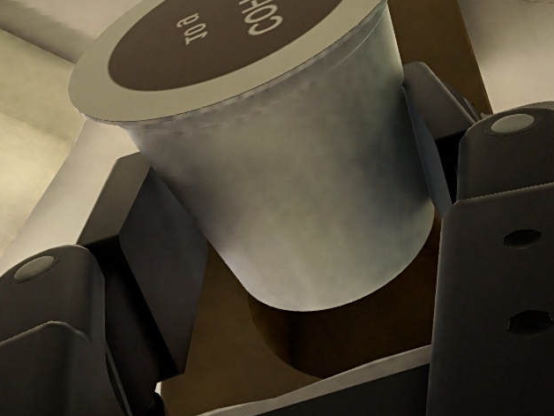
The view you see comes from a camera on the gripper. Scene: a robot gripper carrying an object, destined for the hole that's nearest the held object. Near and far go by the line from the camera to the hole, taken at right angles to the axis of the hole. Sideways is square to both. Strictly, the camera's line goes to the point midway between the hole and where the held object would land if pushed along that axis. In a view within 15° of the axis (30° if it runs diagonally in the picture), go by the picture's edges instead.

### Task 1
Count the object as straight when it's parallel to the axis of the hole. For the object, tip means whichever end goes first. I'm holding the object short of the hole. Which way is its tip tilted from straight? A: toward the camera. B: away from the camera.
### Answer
A
